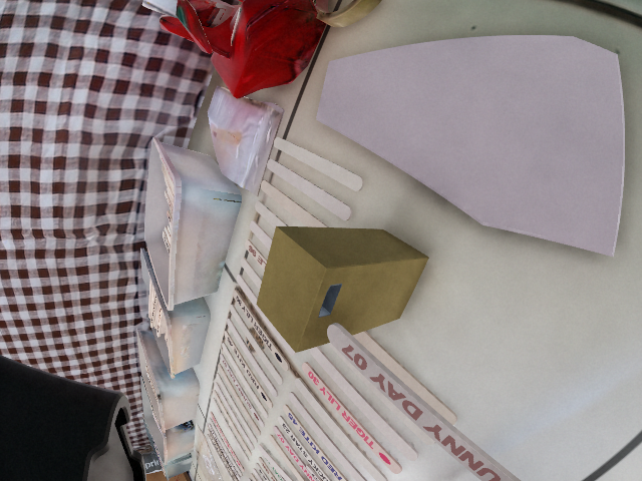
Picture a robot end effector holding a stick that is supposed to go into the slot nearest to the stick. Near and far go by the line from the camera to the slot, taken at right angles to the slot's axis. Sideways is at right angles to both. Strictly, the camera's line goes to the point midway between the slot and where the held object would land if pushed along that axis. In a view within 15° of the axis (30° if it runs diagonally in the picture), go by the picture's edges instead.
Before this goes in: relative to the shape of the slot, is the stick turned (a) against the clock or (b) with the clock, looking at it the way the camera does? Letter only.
a

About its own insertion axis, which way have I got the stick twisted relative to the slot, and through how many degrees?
Counterclockwise, through 12 degrees.

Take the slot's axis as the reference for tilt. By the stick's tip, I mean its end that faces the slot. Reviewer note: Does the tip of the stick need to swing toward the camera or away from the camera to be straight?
The tip needs to swing 3° away from the camera.

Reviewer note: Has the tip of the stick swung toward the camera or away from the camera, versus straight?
The tip has swung 3° toward the camera.

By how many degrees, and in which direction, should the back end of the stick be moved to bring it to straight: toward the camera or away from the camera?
3°, toward the camera

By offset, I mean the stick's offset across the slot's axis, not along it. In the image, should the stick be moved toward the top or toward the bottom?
Top

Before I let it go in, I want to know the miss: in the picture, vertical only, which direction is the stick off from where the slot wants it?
Down
